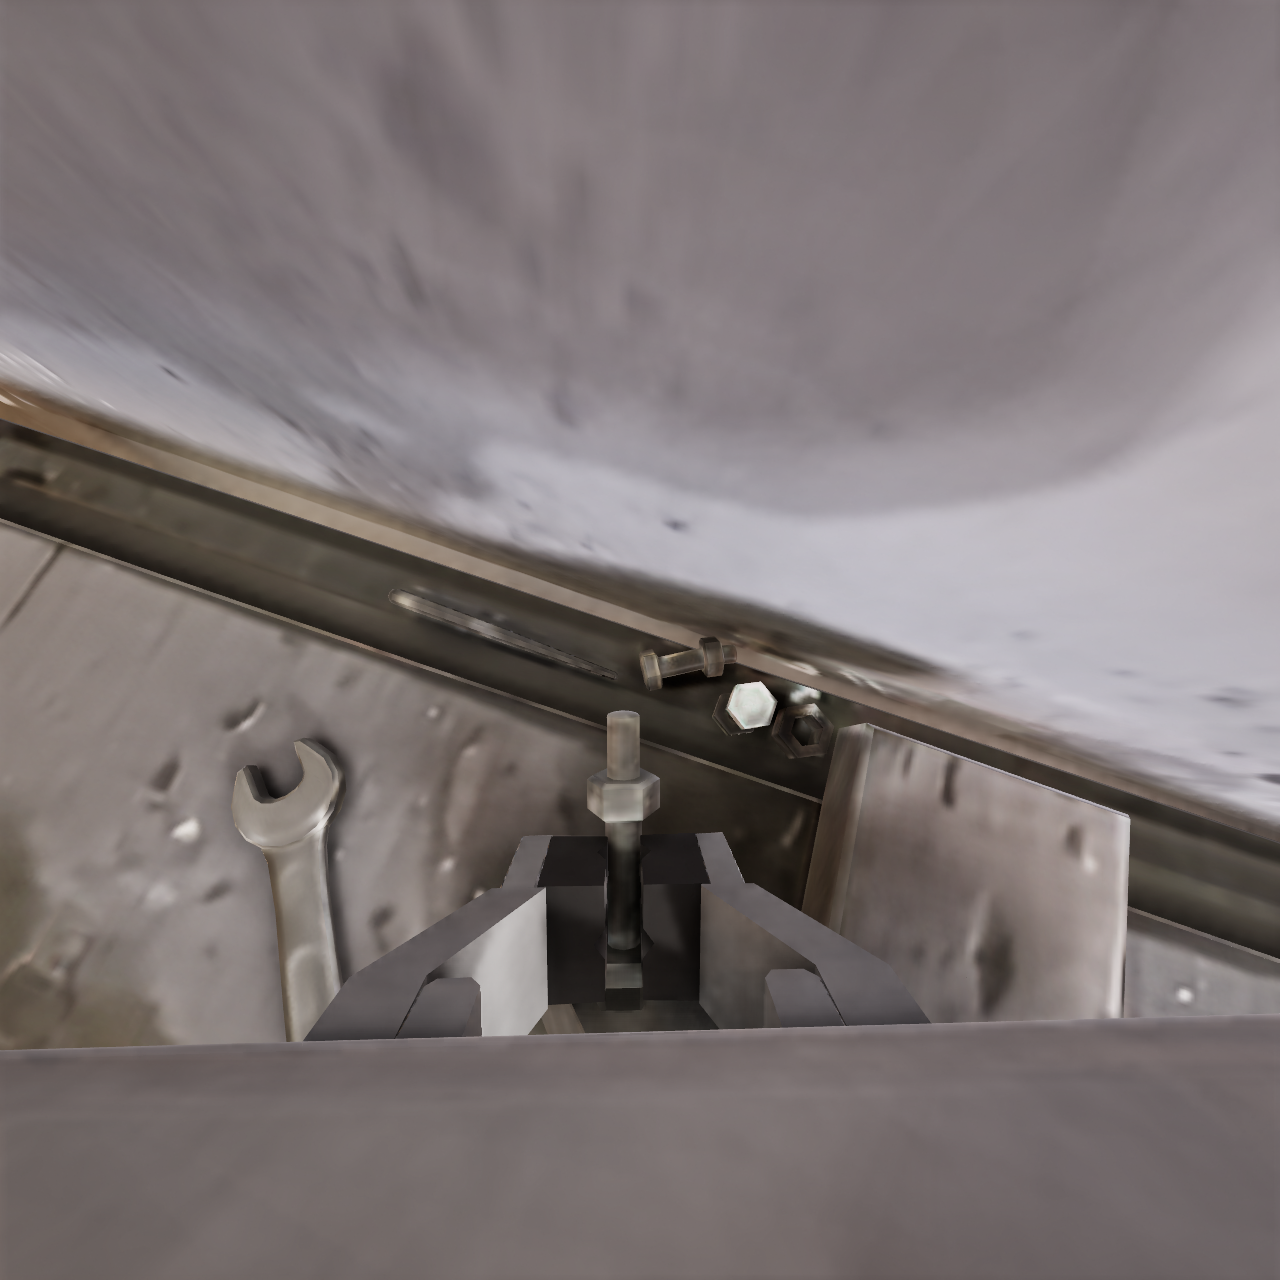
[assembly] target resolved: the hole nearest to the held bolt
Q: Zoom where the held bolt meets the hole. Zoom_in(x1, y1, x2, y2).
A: zoom_in(440, 660, 820, 1040)
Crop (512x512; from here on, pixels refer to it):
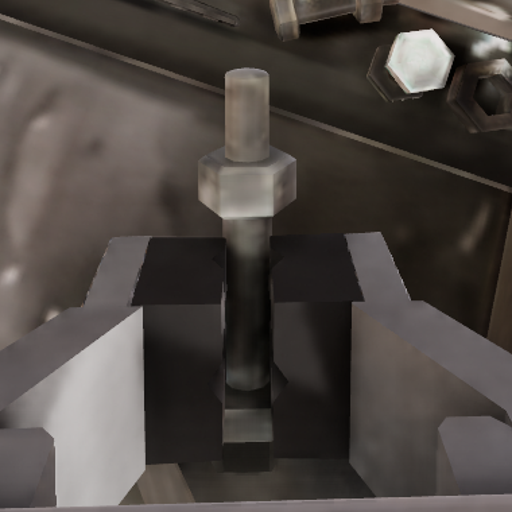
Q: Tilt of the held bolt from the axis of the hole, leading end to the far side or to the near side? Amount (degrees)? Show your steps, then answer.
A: Leading end at (247, 414)
30 mm back along its center line: (247, 184)
If it were straight, that would be at (247, 207)
The difference has a component of 26.5 px to the far side
At about 4.57 px/mm, that's 26.5 / 4.57 = 5.8 mm
Its back end leans asin(5.8 / 30) = 11° that way, so its leading end points to the near side
Answer: near side, 11°
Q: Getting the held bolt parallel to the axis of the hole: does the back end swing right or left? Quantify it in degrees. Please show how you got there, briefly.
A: Leading end at (247, 414)
30 mm back along its center line: (247, 184)
If it were straight, that would be at (247, 207)
The difference has a component of 0.2 px right
At about 8.12 px/mm, that's 0.2 / 8.12 = 0.0 mm
Its back end leans asin(0.0 / 30) = 0° that way
Answer: 0°
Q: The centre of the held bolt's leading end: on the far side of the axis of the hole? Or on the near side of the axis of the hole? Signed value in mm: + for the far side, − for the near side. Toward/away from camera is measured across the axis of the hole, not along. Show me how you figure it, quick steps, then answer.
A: Leading end at (247, 414), hole at (245, 429)
Gap along the axis ≈ 2.6 mm
Pushed straight in, it lands at (247, 430)
Its miss has a component of 1.7 px to the near side
Scale that way ≈ 7.08 px/mm
Offset = 1.7 / 7.08 = 0.2 mm
Answer: -0.2
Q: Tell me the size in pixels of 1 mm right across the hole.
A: 7.7
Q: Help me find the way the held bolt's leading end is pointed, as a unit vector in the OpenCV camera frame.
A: [0.00, 1.00, 0.03]
